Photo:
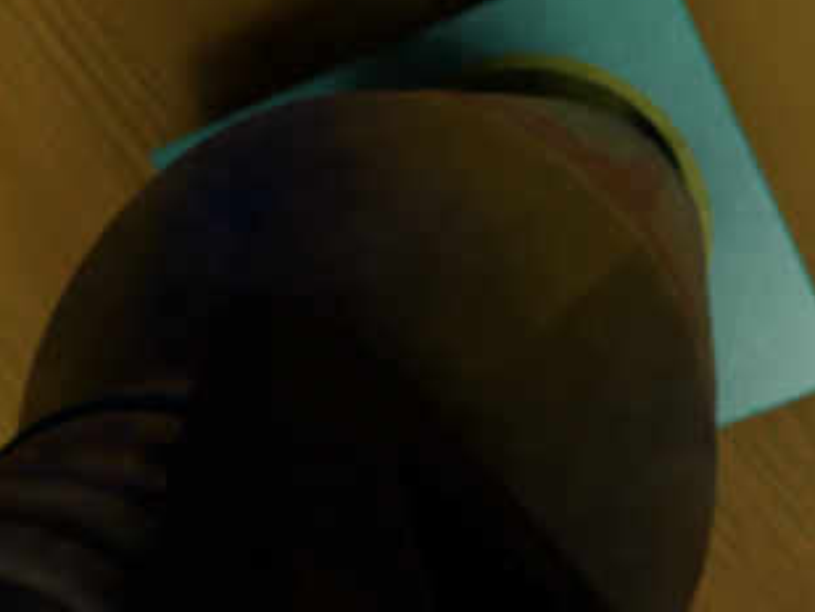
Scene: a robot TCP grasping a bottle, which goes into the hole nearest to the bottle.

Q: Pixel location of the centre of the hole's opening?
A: (531, 228)
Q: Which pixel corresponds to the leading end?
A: (545, 252)
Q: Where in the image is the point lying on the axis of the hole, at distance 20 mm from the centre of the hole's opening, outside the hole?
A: (525, 249)
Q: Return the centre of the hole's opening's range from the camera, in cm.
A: 25.2 cm
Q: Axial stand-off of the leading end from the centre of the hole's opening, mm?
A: Unclear when looking along the axis: about 0 to 11 mm. A look from the side would help.
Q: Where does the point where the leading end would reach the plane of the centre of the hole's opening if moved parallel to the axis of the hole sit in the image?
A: (546, 247)
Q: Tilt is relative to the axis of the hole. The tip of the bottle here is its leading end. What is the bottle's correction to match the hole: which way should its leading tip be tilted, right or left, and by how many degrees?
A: Left, 4.9 degrees
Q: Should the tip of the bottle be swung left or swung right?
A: It should be swung left.
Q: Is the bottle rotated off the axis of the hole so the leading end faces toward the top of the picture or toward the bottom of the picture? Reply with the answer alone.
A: Down
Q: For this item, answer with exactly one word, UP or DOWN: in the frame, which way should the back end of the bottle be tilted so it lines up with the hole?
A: DOWN
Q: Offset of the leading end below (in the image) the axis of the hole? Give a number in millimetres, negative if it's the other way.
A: 3.9
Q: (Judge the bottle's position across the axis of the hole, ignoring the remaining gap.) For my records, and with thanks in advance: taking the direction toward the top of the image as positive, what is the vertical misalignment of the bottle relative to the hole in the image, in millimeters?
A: -3.9 mm
